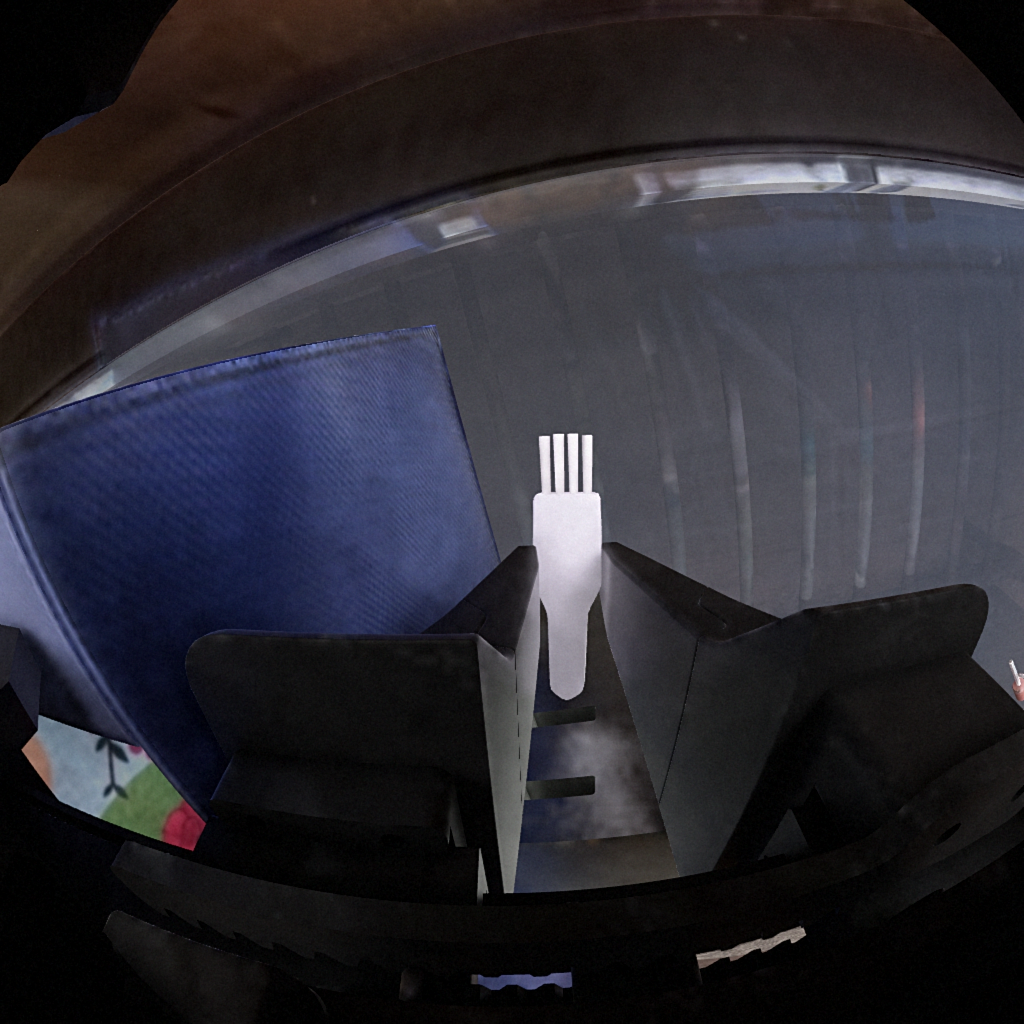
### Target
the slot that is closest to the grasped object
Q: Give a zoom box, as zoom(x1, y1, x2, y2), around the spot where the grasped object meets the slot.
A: zoom(350, 500, 660, 810)
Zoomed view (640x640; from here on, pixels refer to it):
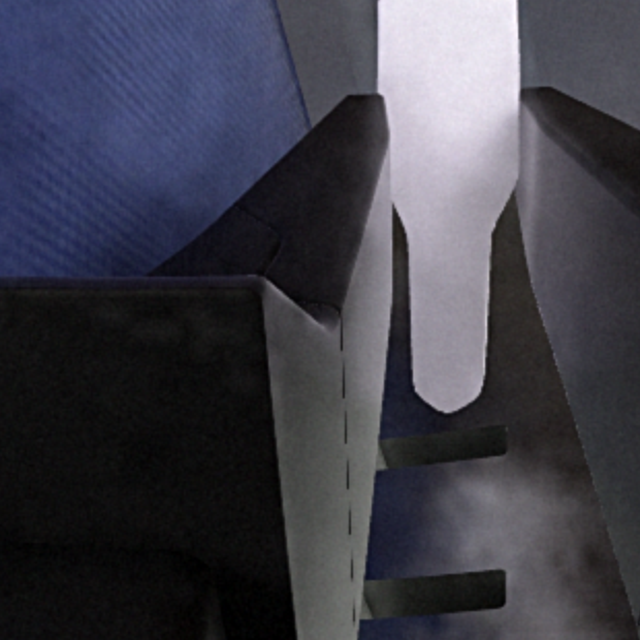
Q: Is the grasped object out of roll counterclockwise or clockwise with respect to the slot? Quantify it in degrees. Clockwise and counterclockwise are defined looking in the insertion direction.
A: clockwise, 2 deg
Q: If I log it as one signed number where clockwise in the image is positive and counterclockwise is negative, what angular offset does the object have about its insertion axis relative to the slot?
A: 2°
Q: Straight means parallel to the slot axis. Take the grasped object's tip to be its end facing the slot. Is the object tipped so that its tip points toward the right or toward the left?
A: Its tip points toward the left.
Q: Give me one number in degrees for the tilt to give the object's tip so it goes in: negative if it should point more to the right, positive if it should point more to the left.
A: -14°
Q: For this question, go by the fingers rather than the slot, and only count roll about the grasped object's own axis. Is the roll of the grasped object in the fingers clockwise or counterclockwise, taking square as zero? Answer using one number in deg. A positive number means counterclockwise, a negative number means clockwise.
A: -11
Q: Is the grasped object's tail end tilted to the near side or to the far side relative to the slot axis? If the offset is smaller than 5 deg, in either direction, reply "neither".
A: far side
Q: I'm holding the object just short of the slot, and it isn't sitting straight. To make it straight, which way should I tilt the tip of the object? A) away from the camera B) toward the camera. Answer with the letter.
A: A
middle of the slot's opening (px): [440, 447]
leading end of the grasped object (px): [448, 406]
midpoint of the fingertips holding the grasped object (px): [435, 138]
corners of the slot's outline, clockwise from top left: [376, 439], [506, 424], [507, 454], [372, 470]
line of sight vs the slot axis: 46 deg
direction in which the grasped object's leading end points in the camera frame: [0.03, 0.99, 0.14]
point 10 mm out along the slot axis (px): [422, 389]
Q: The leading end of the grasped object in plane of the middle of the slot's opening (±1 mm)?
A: no
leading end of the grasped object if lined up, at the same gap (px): [428, 409]
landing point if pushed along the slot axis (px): [459, 444]
